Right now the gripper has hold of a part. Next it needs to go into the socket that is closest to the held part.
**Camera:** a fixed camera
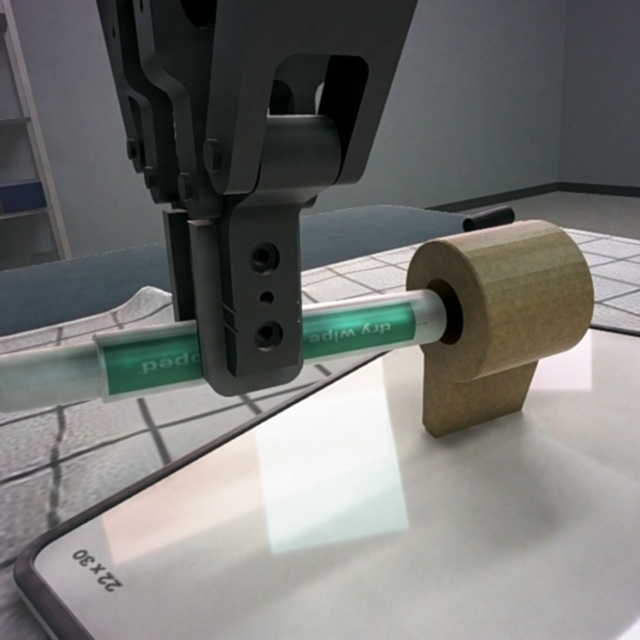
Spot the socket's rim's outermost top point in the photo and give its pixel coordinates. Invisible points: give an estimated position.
(434, 278)
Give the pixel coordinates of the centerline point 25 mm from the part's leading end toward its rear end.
(355, 327)
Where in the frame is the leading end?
(431, 315)
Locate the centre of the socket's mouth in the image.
(442, 311)
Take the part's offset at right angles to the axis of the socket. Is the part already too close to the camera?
No
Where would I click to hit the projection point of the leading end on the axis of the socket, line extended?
(439, 312)
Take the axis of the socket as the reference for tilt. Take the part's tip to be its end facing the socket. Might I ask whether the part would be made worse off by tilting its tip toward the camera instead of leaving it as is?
No
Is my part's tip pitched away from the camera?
Yes.
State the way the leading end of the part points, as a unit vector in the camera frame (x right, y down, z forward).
[0.89, -0.13, 0.44]
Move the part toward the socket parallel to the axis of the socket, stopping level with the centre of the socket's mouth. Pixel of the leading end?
(435, 314)
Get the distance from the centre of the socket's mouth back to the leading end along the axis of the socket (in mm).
1.2 mm
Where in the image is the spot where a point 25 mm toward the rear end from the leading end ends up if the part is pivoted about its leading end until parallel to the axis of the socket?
(351, 334)
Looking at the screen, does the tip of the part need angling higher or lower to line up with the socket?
Higher
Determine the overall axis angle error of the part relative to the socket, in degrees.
7.6 deg
